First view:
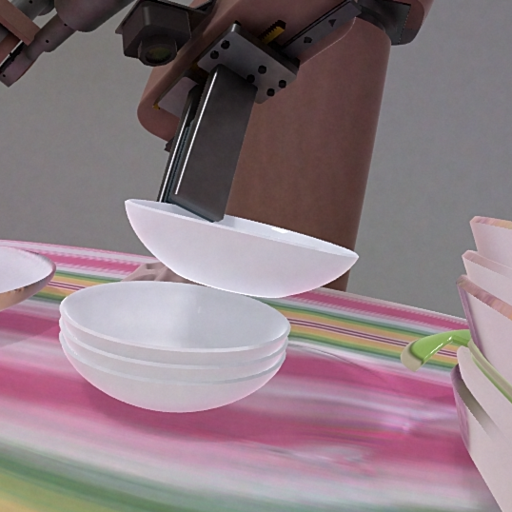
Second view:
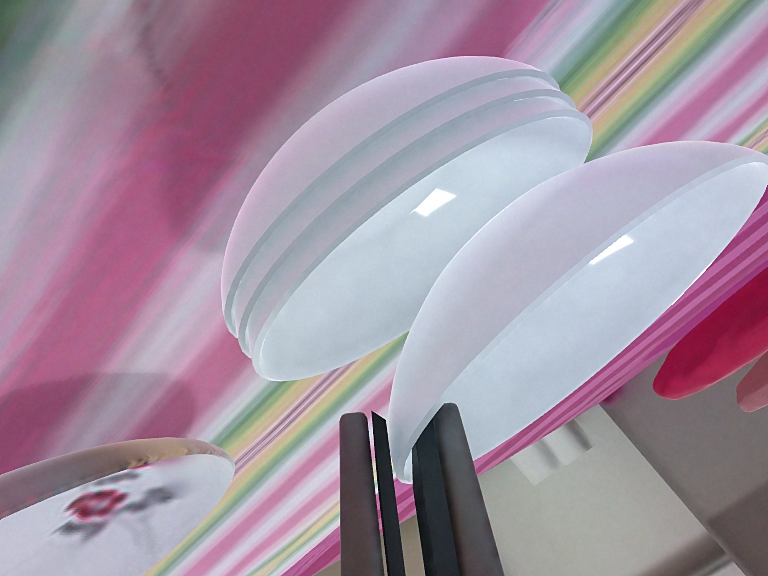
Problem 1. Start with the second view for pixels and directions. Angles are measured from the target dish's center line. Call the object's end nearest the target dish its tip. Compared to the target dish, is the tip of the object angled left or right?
Left.
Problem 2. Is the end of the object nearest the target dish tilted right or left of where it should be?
left
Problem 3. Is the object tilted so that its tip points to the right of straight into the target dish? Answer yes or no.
no
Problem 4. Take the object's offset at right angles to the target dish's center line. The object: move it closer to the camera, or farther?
Farther
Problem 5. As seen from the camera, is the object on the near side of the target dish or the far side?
near
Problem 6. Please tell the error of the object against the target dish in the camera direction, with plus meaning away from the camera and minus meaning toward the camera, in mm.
-11 mm
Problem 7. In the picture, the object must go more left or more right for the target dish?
More left
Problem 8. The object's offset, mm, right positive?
12 mm
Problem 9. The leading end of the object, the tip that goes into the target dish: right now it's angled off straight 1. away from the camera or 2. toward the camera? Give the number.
1
